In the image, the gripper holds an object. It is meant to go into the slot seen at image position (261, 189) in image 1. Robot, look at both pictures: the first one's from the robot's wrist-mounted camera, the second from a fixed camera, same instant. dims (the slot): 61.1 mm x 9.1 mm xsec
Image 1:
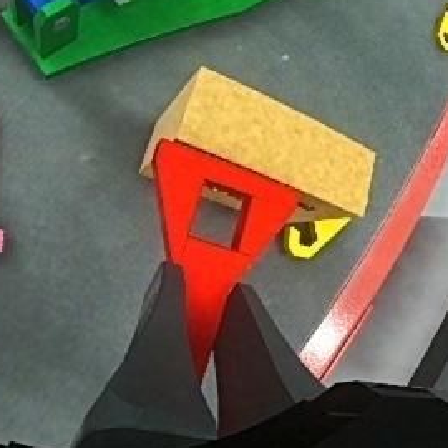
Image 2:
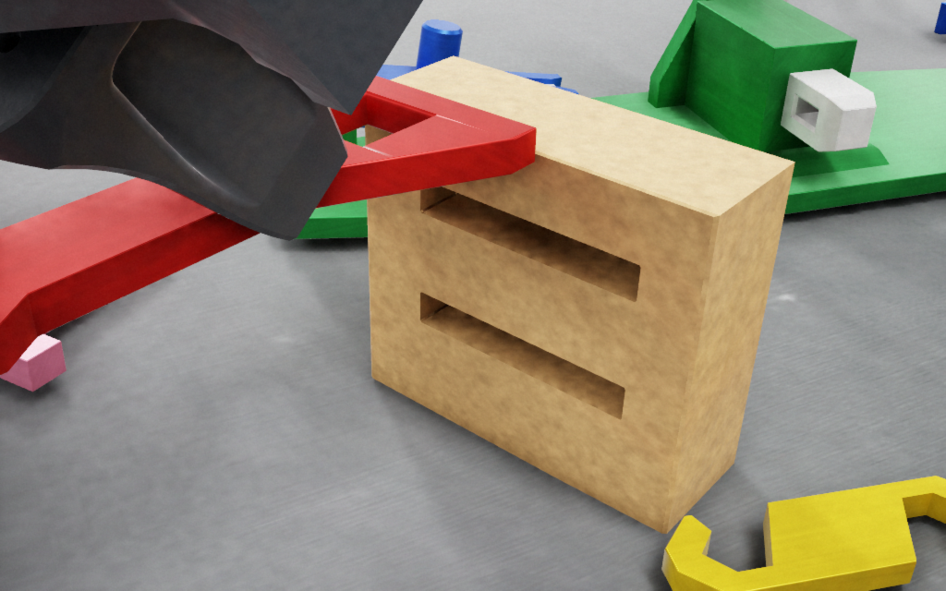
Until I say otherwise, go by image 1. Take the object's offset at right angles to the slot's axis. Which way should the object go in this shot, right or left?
It should go right.

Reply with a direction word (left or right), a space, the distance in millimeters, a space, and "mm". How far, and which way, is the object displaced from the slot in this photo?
left 15 mm

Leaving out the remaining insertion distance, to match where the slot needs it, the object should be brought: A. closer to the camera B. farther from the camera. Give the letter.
B

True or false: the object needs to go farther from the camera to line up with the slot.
True

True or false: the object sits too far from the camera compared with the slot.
False
